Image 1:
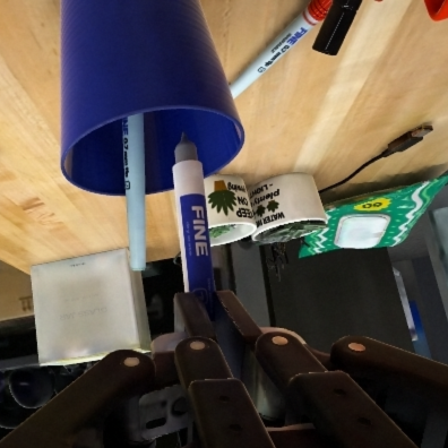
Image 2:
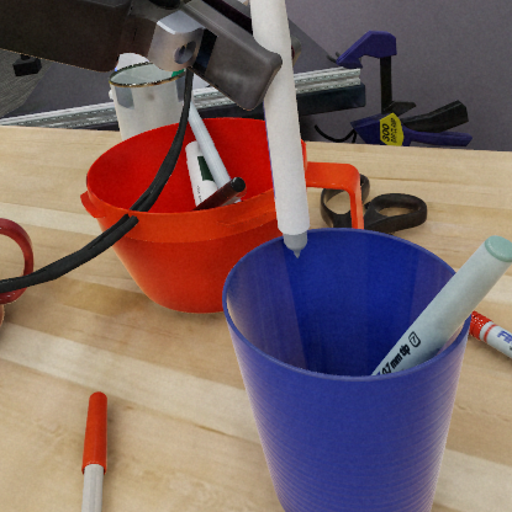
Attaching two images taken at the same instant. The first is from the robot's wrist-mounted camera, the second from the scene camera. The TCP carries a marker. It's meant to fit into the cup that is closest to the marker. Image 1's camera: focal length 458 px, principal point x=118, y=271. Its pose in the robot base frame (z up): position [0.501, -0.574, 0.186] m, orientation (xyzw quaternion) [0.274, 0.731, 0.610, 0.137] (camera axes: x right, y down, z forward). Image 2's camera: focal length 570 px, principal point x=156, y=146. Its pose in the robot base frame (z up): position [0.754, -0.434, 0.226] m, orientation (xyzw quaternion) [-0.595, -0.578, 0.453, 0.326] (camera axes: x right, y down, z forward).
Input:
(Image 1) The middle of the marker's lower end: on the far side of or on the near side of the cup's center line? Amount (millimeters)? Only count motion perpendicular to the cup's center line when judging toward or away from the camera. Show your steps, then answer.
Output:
Image 1: leading end at x=183, y=132, cup at x=152, y=159
Image 2: leading end at x=297, y=257, cup at x=338, y=289
Let g be the gap along the axis, d the offset away from image 1's camera, and s the offset to the right in image 1
s ≈ 15.0 mm
In image 1 it looks -8.3 mm out along the axis: 0.9 g + 0.43 d - 0.02 s = -8.3
In image 2 it looks -14.5 mm across the axis (right is positive): 0.97 d + 0.25 s = -14.5
Solving: g = 0.1 mm, d = -18.8 mm
Final answer: Near side, 18.8 mm
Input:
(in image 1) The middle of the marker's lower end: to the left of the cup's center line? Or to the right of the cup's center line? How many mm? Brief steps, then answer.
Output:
Leading end at x=183, y=132, cup at x=152, y=159
Gap along the axis ≈ 0.1 mm
Pushed straight in, it lands at x=183, y=131
Its miss has a component of 35.9 px right
Scale that way ≈ 2.39 px/mm
Offset = 35.9 / 2.39 = 15.0 mm
Final answer: Right, 15.0 mm
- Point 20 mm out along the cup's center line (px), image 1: x=158, y=201
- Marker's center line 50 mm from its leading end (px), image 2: x=283, y=143
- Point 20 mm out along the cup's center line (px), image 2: x=336, y=241
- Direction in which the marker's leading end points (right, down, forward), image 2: [0.20, 0.88, 0.43]
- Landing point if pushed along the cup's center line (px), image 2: x=297, y=257
